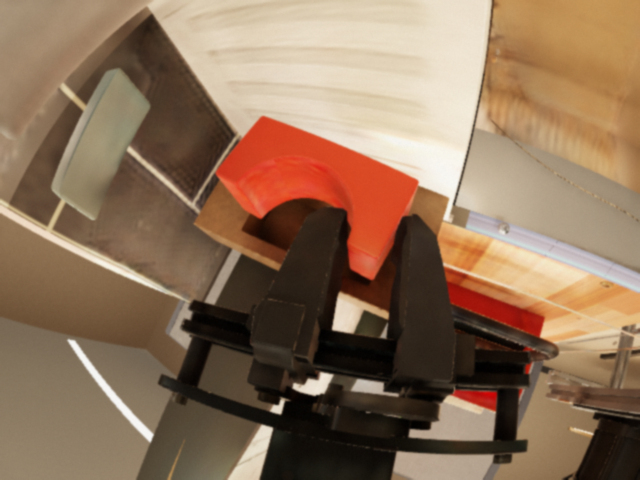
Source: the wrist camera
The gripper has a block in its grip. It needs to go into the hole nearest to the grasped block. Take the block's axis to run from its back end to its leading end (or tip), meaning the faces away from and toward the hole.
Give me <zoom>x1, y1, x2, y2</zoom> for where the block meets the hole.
<zoom>160, 60, 450, 350</zoom>
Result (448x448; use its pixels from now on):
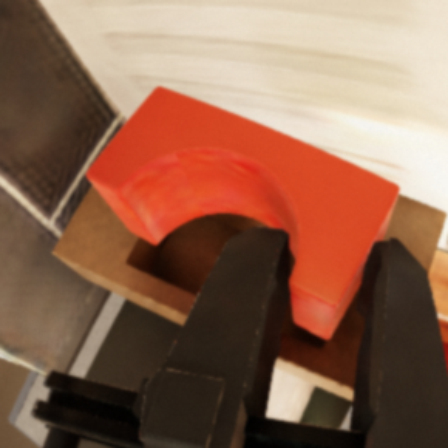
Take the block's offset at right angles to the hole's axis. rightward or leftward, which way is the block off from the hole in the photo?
rightward
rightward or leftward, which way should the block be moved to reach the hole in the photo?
leftward
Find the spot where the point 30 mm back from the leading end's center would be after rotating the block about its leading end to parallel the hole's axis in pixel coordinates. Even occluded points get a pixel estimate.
(233, 176)
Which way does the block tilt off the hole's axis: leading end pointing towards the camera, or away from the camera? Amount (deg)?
towards, 0.4°
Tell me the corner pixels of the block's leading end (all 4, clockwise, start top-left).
(186, 152), (381, 245), (328, 342), (128, 231)
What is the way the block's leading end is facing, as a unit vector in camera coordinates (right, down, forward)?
[0.12, 0.33, 0.94]
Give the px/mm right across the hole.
3.6
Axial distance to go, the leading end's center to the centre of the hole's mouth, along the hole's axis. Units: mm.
11 mm
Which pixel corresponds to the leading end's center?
(250, 237)
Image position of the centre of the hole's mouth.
(239, 258)
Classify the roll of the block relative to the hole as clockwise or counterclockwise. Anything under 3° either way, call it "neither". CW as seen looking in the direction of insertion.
clockwise
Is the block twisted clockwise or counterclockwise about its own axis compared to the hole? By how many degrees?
clockwise, 6.1°
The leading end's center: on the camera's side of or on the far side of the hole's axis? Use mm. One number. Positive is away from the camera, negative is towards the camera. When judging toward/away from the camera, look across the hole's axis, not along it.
0
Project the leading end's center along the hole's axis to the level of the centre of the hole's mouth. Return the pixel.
(254, 252)
